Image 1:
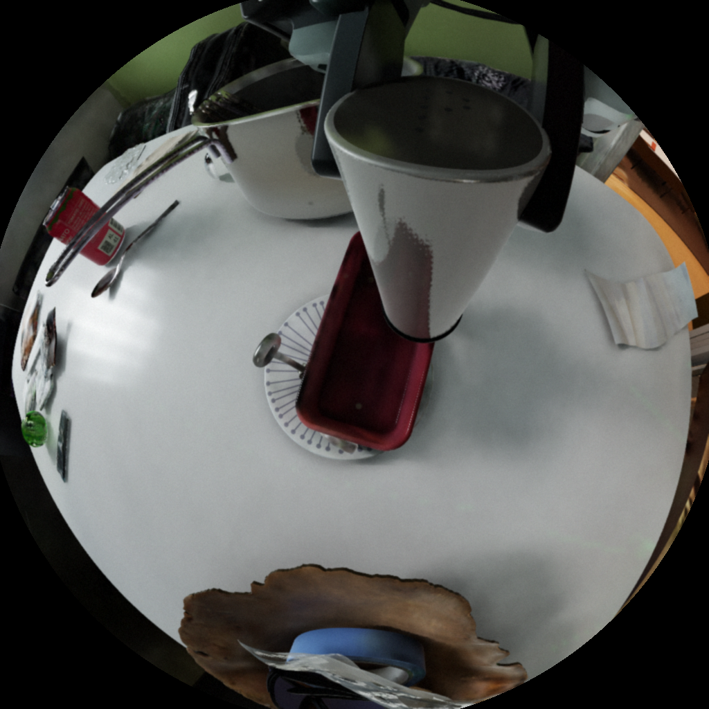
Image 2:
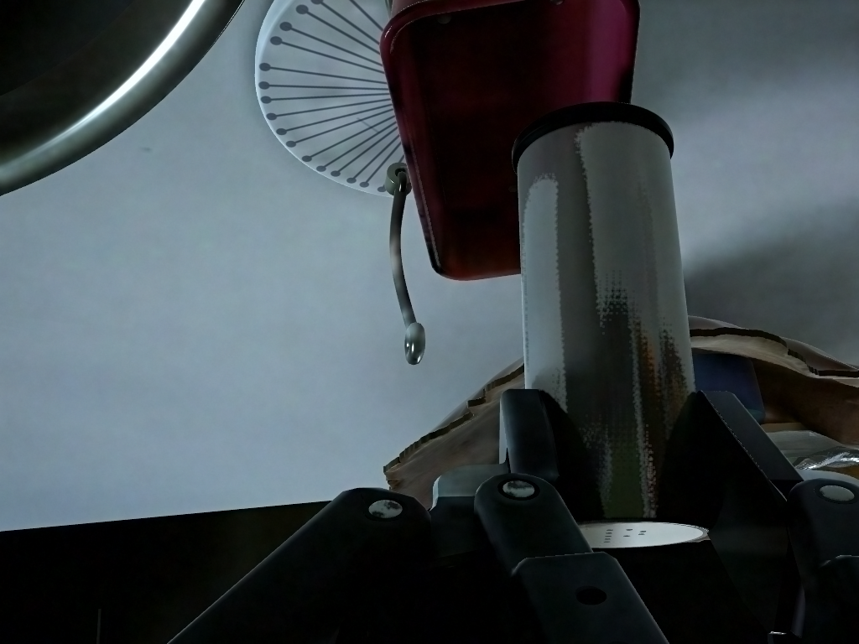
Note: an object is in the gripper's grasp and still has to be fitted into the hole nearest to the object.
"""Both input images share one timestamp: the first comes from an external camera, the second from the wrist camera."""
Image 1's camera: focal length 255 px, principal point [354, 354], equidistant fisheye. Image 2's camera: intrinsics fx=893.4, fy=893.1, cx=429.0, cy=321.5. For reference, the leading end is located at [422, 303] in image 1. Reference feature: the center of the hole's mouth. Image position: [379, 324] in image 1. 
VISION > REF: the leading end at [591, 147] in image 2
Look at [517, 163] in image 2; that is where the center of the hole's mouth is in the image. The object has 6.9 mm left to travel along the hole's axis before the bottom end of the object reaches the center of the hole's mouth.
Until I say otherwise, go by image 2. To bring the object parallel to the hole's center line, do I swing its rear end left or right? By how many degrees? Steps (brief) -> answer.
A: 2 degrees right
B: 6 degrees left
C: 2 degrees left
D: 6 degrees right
Leading end at [591, 147]
50 mm back along its center line: [607, 368]
If it were straight, that would be at [632, 357]
The difference has a component of 25.9 px left
At about 5.33 px/mm, that's 25.9 / 5.33 = 4.9 mm
Its rear end leans asin(4.9 / 50) = 6° that way, so its leading end points right
So: D
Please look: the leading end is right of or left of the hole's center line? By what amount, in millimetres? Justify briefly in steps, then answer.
Leading end at [591, 147], hole at [517, 163]
Gap along the axis ≈ 6.9 mm
Pushed straight in, it lands at [586, 122]
Its miss has a component of 74.5 px right
Scale that way ≈ 4.52 px/mm
Offset = 74.5 / 4.52 = 16.5 mm
So: right, 16.5 mm
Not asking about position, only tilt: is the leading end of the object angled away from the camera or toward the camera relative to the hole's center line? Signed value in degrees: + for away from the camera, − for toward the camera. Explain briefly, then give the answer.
Leading end at [591, 147]
50 mm back along its center line: [607, 368]
If it were straight, that would be at [632, 357]
The difference has a component of 8.0 px away from the camera
At about 2.08 px/mm, that's 8.0 / 2.08 = 3.8 mm
Its rear end leans asin(3.8 / 50) = 4° that way, so its leading end points toward the camera
So: -4
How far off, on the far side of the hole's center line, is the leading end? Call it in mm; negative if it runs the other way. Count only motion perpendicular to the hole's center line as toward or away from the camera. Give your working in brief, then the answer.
Image 2: leading end at [591, 147], hole at [517, 163]
Image 1: leading end at [422, 303], hole at [379, 324]
Let g be the gap along the axis, d the offset away from image 2's camera, and s the offset to the right in image 2
s ≈ 16.5 mm
In image 2 it looks -0.8 mm out along the axis: 0.8 g + 0.6 d - 0.03 s = -0.8
In image 1 it looks 8.8 mm out along the axis: 0.32 g - 0.94 d - 0.15 s = 8.8
Solving: g = 6.9 mm, d = -9.7 mm
So: -9.7
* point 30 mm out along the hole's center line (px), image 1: [379, 293]
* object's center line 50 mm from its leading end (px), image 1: [431, 231]
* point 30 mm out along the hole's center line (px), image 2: [534, 275]
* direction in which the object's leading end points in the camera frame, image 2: [0.01, -0.93, 0.37]
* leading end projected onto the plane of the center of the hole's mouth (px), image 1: [420, 309]
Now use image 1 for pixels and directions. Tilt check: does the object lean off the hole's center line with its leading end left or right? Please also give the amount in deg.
right, 5 degrees
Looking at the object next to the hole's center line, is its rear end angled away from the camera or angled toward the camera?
toward
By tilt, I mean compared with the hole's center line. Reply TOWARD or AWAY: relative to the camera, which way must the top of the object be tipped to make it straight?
AWAY
